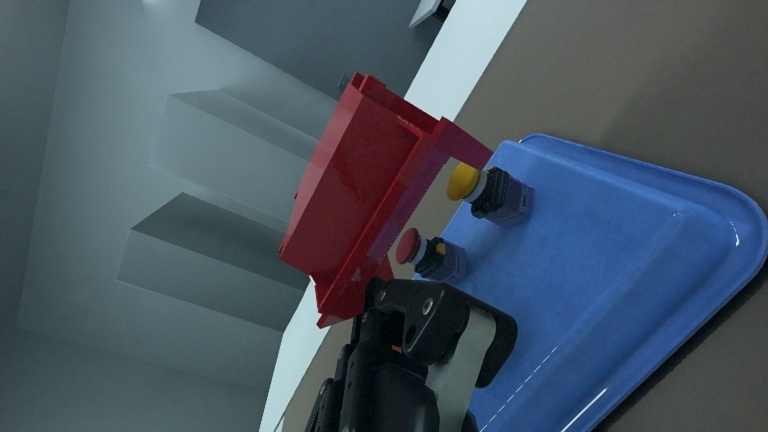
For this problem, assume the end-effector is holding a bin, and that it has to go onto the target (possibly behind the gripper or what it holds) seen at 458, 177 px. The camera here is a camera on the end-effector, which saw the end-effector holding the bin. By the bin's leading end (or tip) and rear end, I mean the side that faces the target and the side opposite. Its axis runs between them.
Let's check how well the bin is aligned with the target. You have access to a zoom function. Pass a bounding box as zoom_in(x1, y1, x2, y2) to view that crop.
zoom_in(250, 90, 560, 400)
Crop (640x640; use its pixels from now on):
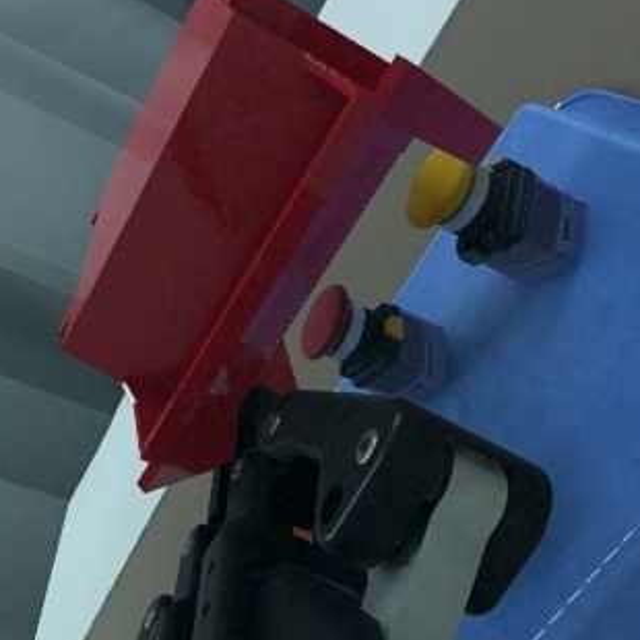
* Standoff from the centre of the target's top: 0.038 m
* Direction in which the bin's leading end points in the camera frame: [0.86, 0.40, 0.33]
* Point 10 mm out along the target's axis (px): (410, 170)

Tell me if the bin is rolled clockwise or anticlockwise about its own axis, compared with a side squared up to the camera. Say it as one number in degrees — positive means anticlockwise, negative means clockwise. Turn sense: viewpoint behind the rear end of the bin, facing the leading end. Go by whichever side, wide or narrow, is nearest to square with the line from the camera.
-12
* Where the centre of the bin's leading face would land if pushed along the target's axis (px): (412, 253)
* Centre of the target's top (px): (429, 181)
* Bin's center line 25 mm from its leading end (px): (275, 183)

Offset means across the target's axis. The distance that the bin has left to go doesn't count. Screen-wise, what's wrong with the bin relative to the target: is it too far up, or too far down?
It's too far down on the screen.

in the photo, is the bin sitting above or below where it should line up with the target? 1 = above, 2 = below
2

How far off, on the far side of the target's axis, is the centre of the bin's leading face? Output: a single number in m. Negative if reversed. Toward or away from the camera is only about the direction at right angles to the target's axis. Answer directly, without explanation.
-0.018
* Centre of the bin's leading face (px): (331, 212)
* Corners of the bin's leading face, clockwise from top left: (361, 53), (505, 130), (288, 446), (242, 255)

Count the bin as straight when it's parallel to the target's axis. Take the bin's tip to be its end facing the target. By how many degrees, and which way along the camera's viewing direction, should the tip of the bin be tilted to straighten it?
3° toward the camera

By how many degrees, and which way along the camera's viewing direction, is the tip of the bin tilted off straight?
3° away from the camera
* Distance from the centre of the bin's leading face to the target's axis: 0.034 m
